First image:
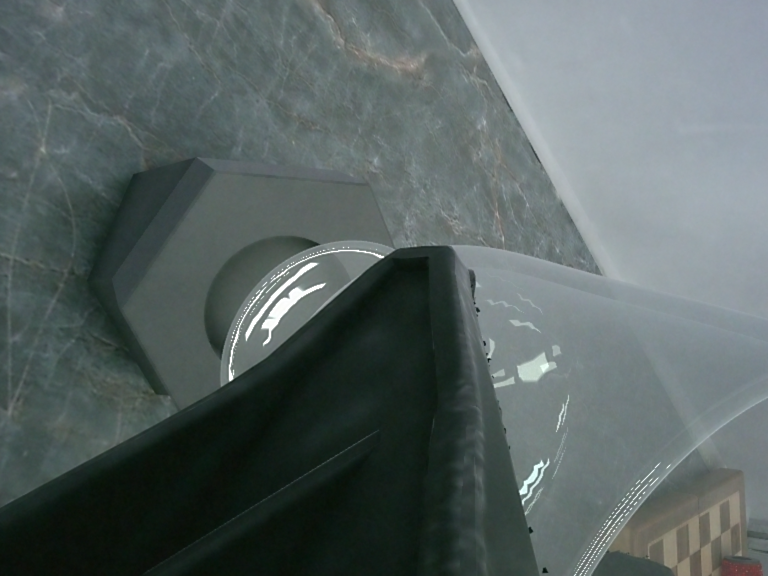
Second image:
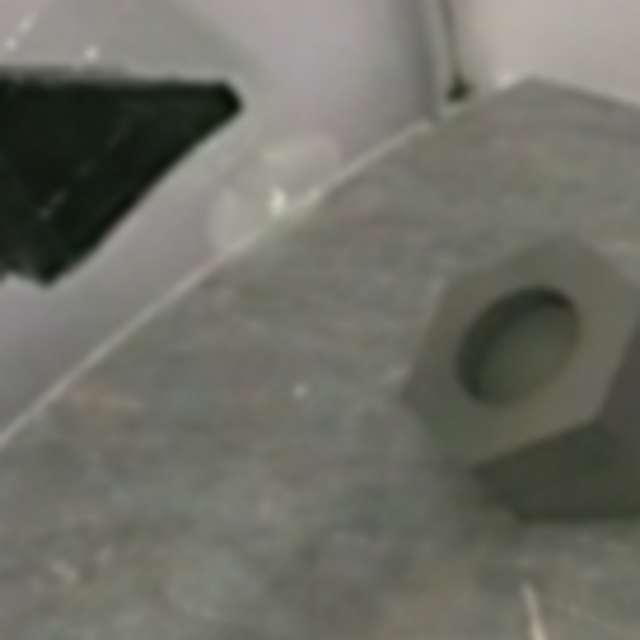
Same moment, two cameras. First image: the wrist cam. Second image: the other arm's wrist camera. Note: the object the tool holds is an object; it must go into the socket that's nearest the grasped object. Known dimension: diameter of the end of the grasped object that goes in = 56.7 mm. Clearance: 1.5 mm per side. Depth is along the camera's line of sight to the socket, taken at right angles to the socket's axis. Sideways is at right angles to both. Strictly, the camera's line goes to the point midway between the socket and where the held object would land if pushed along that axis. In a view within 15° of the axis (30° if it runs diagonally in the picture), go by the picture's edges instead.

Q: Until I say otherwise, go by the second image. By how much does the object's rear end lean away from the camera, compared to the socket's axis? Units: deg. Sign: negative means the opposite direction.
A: 2

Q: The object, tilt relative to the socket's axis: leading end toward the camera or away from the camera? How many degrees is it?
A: toward, 2°

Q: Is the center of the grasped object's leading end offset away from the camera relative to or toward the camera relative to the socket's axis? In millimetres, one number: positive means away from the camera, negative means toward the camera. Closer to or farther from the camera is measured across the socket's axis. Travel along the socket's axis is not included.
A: 32.4

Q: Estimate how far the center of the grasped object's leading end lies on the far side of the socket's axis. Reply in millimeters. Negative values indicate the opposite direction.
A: 32.4

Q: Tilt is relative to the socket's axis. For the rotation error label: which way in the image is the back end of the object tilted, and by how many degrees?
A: Right, 5°

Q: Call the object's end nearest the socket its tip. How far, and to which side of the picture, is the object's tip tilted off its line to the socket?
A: 5° to the left
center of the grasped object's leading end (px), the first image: (341, 363)
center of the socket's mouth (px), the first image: (282, 311)
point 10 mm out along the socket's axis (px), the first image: (289, 319)
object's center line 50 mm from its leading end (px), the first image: (453, 444)
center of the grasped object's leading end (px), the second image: (277, 195)
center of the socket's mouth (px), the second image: (516, 344)
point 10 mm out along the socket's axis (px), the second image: (503, 335)
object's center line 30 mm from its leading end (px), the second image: (224, 156)
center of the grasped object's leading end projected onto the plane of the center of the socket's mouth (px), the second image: (468, 320)
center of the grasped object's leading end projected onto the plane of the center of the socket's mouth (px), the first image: (233, 246)

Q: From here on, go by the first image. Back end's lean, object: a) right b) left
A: a

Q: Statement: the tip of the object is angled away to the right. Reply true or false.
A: false

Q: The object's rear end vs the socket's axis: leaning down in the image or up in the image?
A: up

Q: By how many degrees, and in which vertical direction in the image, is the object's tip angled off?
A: 4° down
